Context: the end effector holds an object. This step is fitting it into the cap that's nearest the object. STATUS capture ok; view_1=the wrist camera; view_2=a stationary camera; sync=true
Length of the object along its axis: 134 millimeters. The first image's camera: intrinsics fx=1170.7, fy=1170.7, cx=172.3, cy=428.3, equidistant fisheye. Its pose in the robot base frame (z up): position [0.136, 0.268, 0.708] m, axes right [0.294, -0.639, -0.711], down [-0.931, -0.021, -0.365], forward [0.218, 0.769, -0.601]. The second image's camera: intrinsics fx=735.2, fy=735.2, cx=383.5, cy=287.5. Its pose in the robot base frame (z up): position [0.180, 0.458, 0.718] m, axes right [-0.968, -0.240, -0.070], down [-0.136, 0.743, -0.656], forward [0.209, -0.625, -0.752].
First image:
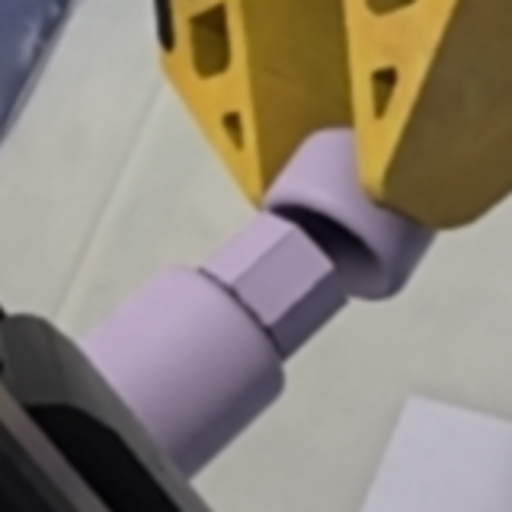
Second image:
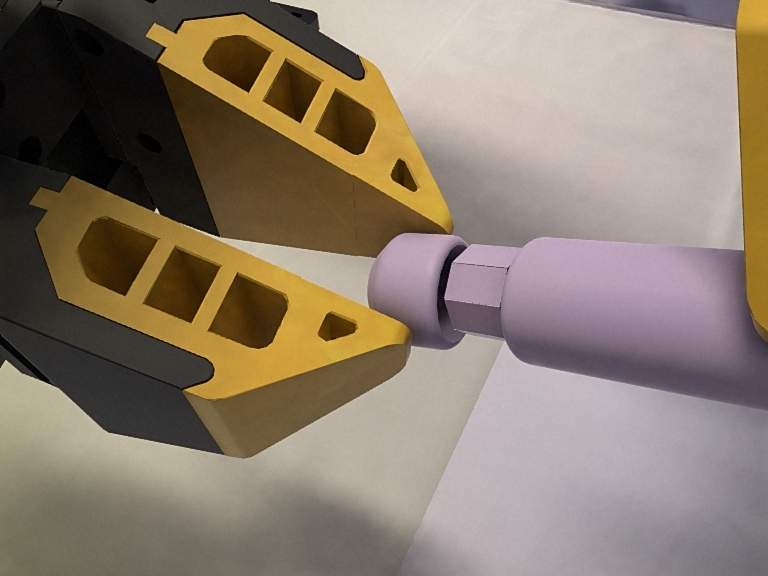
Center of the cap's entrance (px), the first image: (327, 252)
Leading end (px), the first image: (300, 262)
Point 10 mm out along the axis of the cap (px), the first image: (287, 311)
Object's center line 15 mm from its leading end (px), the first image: (216, 339)
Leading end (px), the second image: (472, 290)
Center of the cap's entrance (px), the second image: (457, 293)
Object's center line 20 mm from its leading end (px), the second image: (573, 303)
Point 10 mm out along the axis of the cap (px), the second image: (508, 298)
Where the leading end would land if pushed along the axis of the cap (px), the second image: (453, 288)
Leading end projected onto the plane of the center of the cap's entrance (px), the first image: (315, 240)
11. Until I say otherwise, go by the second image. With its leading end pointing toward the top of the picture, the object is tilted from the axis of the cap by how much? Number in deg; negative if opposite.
2
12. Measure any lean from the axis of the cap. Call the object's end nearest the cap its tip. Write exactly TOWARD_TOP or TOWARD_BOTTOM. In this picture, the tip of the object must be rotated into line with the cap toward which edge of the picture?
TOWARD_BOTTOM
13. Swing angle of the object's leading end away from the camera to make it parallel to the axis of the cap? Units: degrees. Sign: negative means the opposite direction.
-13
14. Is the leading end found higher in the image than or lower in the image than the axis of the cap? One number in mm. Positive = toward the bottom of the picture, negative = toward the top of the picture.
-0.9
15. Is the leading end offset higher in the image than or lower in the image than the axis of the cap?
Higher
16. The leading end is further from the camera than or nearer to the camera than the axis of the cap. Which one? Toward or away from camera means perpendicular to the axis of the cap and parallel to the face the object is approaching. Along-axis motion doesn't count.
Nearer
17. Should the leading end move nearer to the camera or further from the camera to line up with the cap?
Further
